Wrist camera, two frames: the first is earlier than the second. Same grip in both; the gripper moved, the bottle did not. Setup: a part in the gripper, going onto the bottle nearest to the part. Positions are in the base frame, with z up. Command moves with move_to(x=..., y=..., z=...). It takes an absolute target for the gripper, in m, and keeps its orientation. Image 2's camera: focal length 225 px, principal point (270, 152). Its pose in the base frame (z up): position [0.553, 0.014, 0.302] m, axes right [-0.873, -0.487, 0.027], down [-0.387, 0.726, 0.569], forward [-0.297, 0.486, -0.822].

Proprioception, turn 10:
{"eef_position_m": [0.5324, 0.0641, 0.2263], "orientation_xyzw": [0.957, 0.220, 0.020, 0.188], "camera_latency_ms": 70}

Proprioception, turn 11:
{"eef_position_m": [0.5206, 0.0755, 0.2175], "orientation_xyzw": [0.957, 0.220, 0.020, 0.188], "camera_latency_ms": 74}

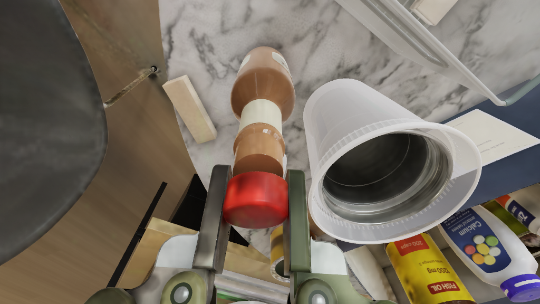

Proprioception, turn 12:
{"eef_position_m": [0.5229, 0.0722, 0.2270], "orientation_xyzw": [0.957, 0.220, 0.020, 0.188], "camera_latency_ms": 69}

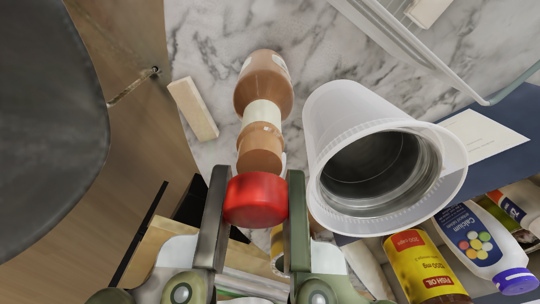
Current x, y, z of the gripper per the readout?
[0.5229, 0.0722, 0.2270]
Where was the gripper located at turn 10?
[0.5324, 0.0641, 0.2263]
